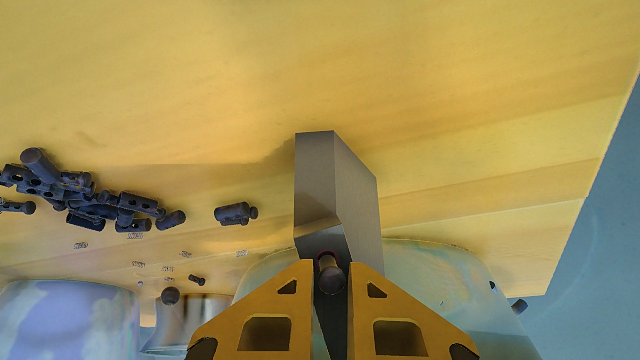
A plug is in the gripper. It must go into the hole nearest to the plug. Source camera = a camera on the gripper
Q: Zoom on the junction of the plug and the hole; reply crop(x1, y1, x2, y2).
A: crop(280, 200, 380, 300)
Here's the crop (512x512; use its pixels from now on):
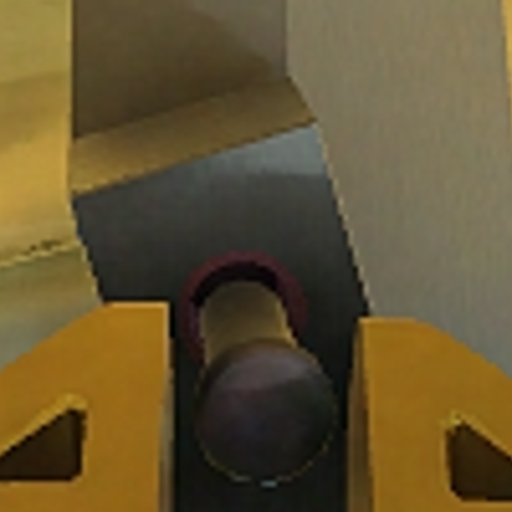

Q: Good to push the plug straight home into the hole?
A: Yes. It's lined up and straight, so guide it straight in.

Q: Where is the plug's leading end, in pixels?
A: [241, 320]

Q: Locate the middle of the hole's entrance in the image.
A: [241, 314]

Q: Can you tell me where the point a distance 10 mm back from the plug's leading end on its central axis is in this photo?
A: [254, 374]

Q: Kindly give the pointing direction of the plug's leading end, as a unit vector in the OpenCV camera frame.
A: [-0.06, -0.09, 0.99]

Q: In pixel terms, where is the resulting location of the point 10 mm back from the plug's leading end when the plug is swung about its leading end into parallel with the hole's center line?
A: [254, 370]

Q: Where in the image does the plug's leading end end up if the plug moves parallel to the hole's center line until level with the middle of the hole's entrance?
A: [238, 311]
